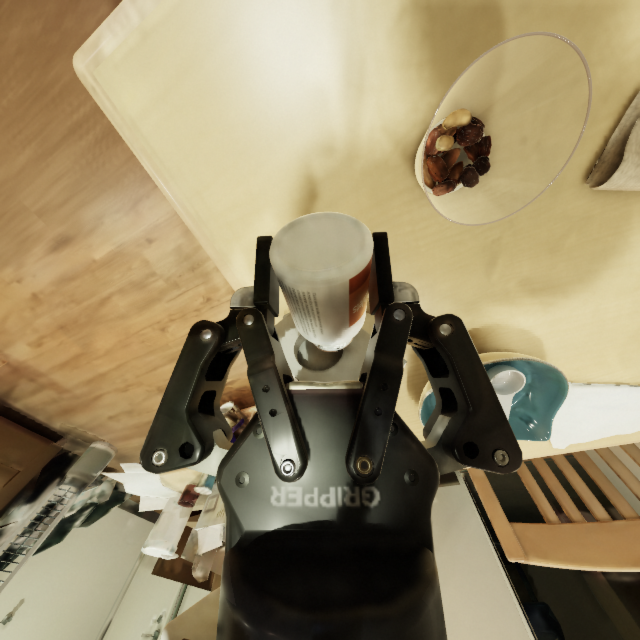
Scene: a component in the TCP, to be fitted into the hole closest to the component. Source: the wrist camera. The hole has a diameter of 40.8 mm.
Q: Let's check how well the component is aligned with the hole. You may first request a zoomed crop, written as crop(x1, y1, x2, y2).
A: crop(190, 190, 410, 410)
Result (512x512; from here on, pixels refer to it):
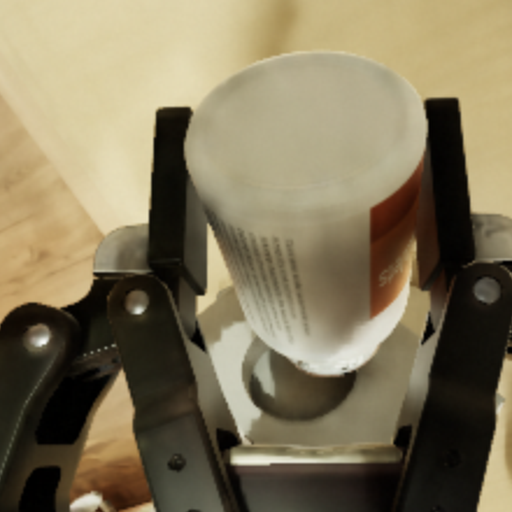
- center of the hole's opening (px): (299, 365)
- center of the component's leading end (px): (329, 329)
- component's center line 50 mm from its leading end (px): (317, 234)
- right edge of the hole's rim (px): (356, 354)
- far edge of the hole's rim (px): (290, 317)
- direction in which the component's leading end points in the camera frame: [0.11, 0.55, 0.83]
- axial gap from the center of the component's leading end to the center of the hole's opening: 6.6 mm
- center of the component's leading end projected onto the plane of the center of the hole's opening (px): (330, 339)
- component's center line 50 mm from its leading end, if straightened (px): (316, 232)
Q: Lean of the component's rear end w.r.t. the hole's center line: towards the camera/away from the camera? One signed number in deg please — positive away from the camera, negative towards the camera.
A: -1
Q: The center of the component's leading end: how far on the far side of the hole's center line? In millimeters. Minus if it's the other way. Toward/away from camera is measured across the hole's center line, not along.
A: 7.9
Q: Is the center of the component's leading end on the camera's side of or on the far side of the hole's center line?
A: far side
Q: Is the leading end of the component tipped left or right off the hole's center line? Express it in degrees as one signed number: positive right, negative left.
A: 0
